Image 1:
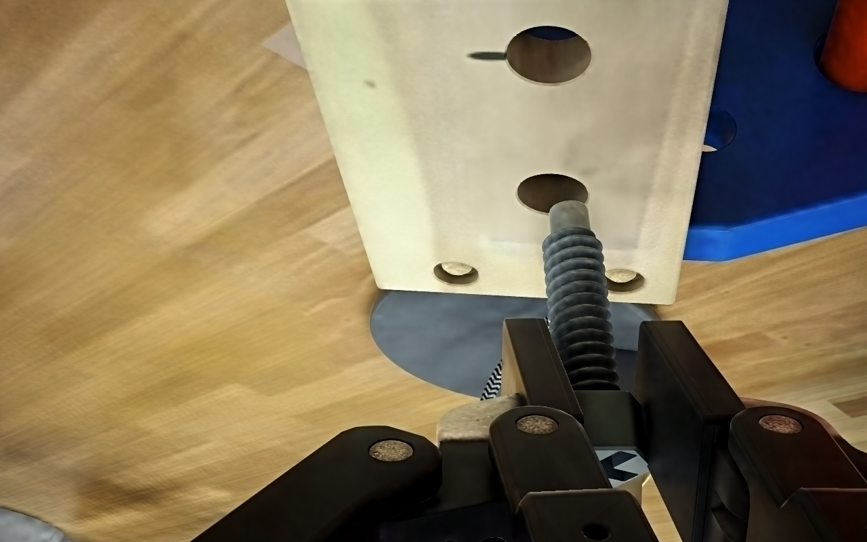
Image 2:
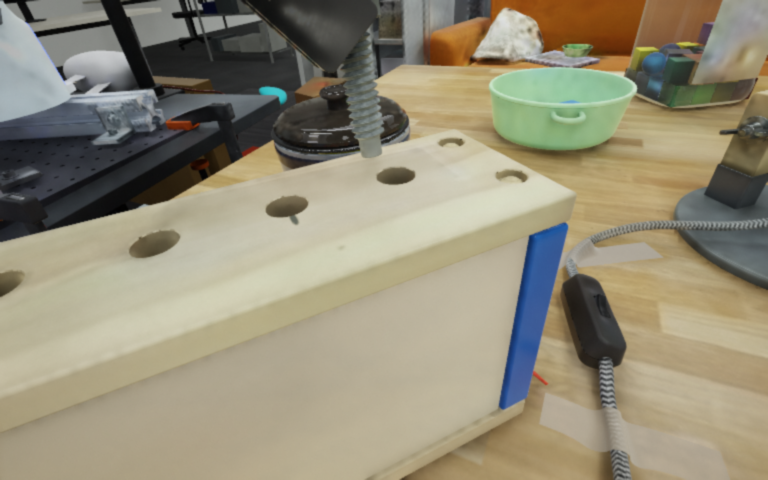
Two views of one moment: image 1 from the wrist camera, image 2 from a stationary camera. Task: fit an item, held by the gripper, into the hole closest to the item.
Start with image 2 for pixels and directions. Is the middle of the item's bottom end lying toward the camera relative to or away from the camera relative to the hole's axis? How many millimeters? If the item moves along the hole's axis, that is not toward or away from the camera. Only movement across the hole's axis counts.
away, 0.5 mm
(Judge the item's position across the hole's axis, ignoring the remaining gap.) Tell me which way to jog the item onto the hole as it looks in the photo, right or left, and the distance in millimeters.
Right, 7.9 millimeters
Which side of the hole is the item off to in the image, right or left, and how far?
Left, 7.9 mm
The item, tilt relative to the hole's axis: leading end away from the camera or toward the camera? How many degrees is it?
toward, 7°
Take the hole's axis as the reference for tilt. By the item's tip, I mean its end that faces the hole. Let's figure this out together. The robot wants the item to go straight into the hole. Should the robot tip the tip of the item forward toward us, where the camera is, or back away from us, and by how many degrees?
Back away from us, 7 degrees.
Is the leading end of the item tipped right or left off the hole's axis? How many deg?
right, 4°
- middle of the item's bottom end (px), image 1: (568, 210)
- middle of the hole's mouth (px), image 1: (552, 195)
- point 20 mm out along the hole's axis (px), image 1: (545, 282)
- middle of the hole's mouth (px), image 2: (395, 175)
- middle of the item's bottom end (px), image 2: (372, 155)
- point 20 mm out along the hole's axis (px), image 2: (392, 120)
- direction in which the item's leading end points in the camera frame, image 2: [0.15, 0.87, 0.47]
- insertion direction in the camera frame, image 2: [0.07, 0.81, 0.58]
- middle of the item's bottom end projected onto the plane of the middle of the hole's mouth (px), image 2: (374, 176)
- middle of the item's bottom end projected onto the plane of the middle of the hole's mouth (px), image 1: (570, 175)
